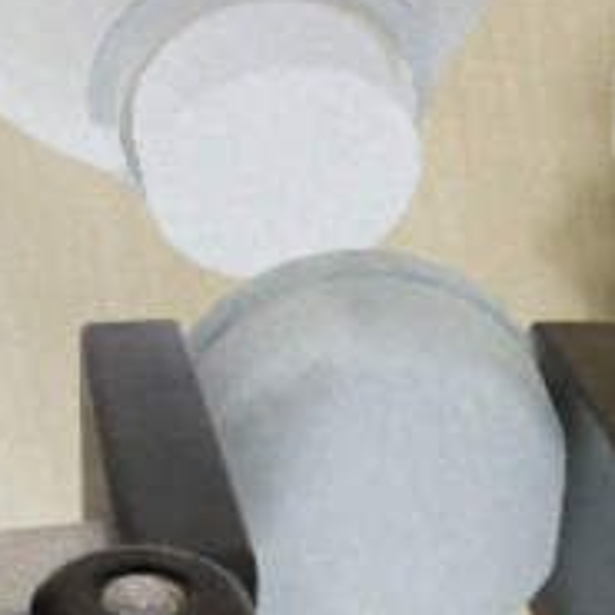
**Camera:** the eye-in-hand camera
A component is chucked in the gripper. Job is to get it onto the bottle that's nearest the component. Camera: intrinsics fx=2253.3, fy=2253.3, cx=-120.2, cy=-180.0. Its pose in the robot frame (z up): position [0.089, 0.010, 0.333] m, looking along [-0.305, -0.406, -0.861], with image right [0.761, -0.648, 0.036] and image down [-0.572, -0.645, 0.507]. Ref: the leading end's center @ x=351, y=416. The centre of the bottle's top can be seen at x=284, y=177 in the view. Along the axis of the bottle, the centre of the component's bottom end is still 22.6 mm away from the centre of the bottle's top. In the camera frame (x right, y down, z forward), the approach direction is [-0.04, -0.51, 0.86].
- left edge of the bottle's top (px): x=150, y=213
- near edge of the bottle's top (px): x=253, y=72
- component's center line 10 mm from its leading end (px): x=376, y=500
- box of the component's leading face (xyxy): [159, 247, 545, 576]
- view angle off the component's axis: 35 deg
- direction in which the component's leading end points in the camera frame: [0.02, -0.33, 0.94]
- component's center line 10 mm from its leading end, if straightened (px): x=382, y=522
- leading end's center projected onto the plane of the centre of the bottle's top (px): x=291, y=213
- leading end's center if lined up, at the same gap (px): x=343, y=379
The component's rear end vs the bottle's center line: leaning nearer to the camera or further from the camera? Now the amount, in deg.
nearer, 12 deg
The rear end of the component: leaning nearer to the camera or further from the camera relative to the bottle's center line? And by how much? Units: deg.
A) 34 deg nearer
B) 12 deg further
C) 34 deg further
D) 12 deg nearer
D
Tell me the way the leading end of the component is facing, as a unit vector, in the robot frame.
[-0.08, -0.18, -0.98]
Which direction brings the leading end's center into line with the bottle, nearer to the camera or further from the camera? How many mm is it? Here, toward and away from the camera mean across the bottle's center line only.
nearer, 3.8 mm
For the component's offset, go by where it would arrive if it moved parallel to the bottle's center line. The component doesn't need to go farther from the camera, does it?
No, it doesn't.
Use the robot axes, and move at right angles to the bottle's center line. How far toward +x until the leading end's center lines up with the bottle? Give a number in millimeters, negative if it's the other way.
1.7
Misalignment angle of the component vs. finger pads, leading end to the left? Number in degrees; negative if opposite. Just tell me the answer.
0
